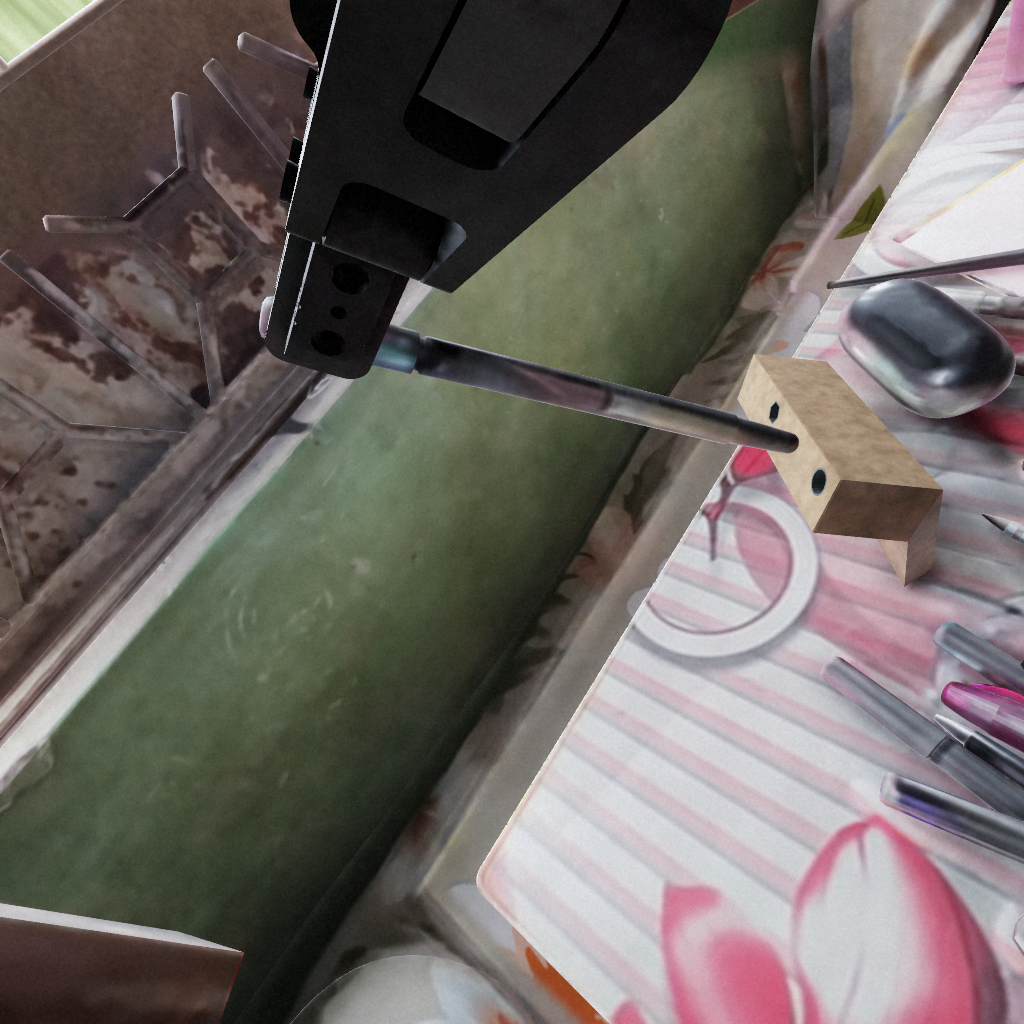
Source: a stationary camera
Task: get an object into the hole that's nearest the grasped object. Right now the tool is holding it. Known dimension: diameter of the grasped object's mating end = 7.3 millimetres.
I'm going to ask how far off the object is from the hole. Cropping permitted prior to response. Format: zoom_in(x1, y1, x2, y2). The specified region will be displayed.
zoom_in(700, 340, 900, 540)
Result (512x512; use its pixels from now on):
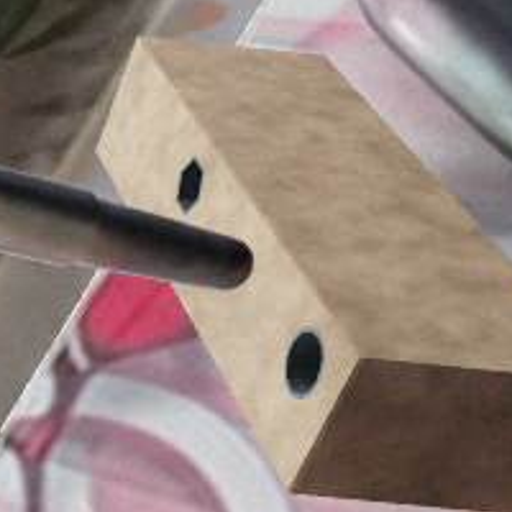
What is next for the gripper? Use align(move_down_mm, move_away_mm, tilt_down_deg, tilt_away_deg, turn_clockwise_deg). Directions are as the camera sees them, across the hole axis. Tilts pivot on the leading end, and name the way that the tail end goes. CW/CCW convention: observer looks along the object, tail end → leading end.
align(11.0, 1.6, 5, 19, 0)
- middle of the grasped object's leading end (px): [237, 266]
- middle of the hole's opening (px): [303, 363]
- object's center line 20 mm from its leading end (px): [110, 236]
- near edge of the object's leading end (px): [258, 269]
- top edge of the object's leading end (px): [243, 240]
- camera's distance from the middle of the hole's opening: 21.5 cm
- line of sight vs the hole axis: 61 deg
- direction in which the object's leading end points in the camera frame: [0.92, 0.14, 0.36]
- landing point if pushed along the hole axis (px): [325, 275]
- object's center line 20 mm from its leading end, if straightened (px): [77, 250]
